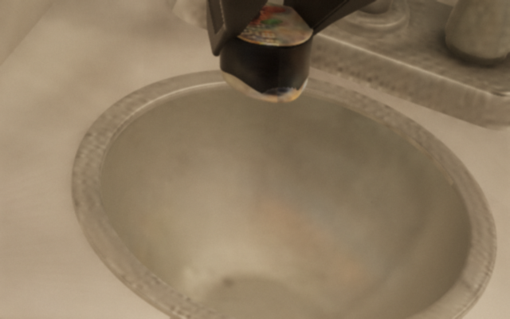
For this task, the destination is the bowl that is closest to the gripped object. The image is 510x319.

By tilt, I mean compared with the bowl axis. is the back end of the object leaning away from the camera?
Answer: yes

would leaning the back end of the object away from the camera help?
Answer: no

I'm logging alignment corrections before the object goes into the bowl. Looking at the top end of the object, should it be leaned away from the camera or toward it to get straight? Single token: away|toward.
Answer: toward

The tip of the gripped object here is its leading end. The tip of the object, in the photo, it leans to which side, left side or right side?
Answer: right

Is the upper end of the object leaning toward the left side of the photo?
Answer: Yes

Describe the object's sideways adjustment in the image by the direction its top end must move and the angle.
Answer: Right, 3°

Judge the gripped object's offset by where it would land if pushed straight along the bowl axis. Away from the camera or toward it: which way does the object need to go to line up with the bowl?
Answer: toward

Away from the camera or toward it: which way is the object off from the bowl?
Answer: away

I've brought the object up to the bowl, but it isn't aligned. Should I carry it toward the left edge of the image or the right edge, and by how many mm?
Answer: The right edge, 18 mm

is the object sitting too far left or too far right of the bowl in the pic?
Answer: too far left

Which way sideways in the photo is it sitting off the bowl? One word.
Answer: left
